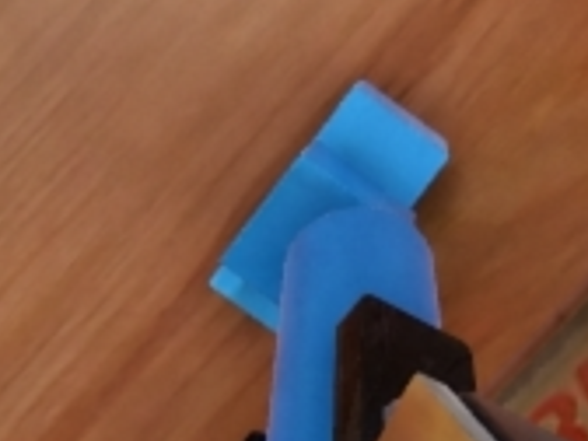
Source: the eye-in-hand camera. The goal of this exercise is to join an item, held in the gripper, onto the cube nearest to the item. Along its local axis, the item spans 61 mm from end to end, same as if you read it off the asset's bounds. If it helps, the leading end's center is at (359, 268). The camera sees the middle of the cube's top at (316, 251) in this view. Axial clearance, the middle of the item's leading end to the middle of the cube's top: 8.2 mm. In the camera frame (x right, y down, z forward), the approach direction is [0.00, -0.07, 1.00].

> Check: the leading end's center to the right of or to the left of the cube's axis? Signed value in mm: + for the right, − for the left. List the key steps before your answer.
Leading end at (359, 268), cube at (316, 251)
Gap along the axis ≈ 8.2 mm
Pushed straight on, it lands at (362, 258)
Its miss has a component of 46.3 px to the right
Scale that way ≈ 4.78 px/mm
Offset = 46.3 / 4.78 = 9.7 mm
Final answer: 9.7
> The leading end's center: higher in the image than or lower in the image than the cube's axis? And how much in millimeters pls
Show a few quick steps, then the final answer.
Leading end at (359, 268), cube at (316, 251)
Gap along the axis ≈ 8.2 mm
Pushed straight on, it lands at (362, 258)
Its miss has a component of 7.0 px toward the bottom of the picture
Scale that way ≈ 4.71 px/mm
Offset = 7.0 / 4.71 = 1.5 mm
Final answer: lower, 1.5 mm
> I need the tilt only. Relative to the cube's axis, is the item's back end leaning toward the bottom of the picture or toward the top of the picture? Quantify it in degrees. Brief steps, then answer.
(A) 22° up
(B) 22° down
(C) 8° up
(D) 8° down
Leading end at (359, 268)
10 mm back along its center line: (359, 299)
If it were straight, that would be at (355, 281)
The difference has a component of 19.7 px toward the bottom of the picture
At about 5.14 px/mm, that's 19.7 / 5.14 = 3.8 mm
Its back end leans asin(3.8 / 10) = 22° that way, so its leading end points toward the top of the picture
Final answer: B
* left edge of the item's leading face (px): (284, 271)
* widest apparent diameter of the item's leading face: 148 px
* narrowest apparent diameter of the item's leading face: 120 px
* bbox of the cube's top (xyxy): [216, 152, 415, 348]
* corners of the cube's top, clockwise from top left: (299, 152), (415, 240), (331, 348), (216, 262)
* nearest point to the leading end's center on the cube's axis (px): (311, 260)
